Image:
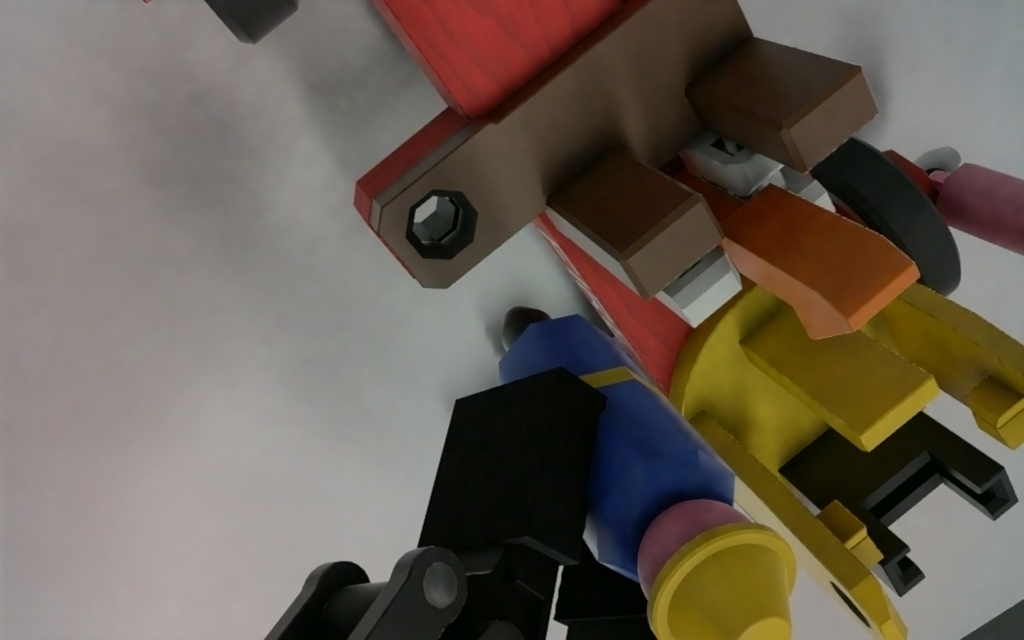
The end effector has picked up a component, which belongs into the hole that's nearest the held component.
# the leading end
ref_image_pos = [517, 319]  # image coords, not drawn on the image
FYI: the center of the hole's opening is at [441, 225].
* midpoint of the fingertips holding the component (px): [593, 428]
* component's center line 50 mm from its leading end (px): [671, 523]
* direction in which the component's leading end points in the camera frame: [-0.32, -0.43, 0.85]
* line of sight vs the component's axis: 32.4°
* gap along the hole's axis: 23.6 mm
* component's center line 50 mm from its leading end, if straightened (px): [684, 510]
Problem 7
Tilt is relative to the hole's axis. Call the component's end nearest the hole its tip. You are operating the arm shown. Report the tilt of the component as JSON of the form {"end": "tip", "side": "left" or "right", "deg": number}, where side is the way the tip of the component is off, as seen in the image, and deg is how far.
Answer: {"end": "tip", "side": "right", "deg": 1.6}
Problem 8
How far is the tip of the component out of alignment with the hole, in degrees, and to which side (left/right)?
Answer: 1.6 degrees, right
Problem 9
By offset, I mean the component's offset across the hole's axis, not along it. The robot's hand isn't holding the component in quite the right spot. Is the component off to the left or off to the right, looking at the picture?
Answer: It's off to the right.
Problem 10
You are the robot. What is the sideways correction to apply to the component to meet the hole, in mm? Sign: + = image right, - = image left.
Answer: -4.5 mm
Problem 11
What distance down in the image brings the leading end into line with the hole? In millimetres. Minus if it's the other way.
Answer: -7.3
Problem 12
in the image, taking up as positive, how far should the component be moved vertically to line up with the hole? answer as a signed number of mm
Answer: +7.3 mm
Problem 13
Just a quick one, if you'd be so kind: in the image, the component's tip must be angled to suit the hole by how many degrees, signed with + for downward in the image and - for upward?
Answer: +1.5°
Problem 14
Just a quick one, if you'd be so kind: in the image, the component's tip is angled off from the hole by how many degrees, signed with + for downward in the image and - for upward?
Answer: -1.5°
